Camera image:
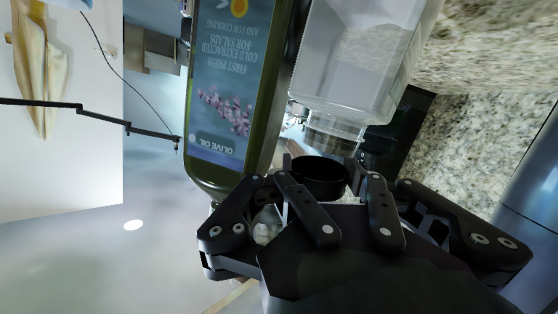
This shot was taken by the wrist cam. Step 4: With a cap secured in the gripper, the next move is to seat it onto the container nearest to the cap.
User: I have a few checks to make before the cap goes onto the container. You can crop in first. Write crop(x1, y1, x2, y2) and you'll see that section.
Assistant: crop(280, 120, 380, 220)
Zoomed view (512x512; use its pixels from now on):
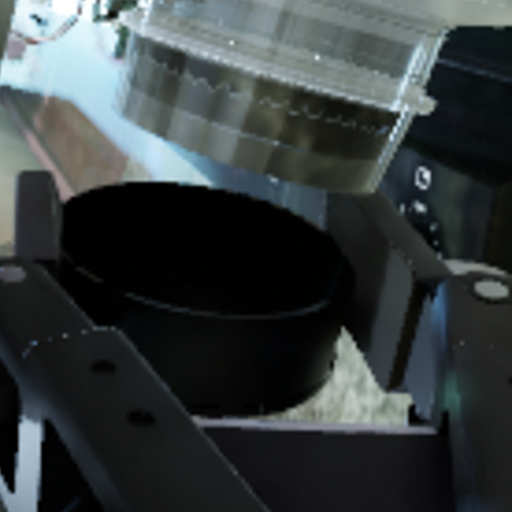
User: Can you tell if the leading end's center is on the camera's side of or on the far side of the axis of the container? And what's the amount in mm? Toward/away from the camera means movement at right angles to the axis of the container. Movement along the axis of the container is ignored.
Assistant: Hard to tell from this view: somewhere between 18.0 mm to the camera's side and 1.0 mm to the far side. I'd look again from closer, or from another side.
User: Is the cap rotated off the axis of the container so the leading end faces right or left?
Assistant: Left
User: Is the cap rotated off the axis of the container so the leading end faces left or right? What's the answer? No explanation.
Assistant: Left
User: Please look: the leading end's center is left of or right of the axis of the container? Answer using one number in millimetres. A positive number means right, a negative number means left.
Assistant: -1.7
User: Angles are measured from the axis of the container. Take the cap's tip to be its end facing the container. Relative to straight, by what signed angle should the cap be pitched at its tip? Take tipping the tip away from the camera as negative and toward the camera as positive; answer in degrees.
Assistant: -10°
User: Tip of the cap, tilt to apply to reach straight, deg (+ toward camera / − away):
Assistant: -10°
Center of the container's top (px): (239, 145)
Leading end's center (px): (197, 239)
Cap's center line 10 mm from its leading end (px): (189, 287)
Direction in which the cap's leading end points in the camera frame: [0.06, -0.92, -0.40]
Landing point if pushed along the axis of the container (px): (228, 148)
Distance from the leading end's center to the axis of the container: 7.8 mm
